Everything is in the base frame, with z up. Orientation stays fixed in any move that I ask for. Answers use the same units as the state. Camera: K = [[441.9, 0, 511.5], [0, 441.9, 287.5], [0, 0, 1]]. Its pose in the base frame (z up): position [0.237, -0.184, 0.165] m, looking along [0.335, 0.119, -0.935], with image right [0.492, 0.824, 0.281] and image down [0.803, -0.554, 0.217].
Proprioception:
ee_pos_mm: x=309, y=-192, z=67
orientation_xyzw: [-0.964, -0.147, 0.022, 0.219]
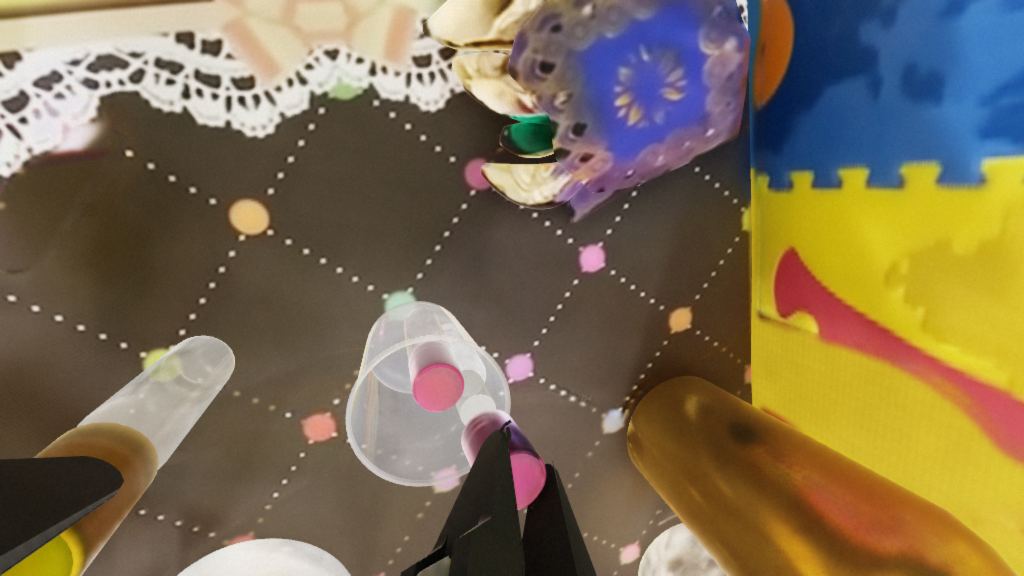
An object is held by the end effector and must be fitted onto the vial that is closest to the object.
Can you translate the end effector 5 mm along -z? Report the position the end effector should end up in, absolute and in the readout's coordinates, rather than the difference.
x=309, y=-192, z=62
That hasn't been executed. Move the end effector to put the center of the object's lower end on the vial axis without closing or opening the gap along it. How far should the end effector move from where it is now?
x=2, y=0, z=0
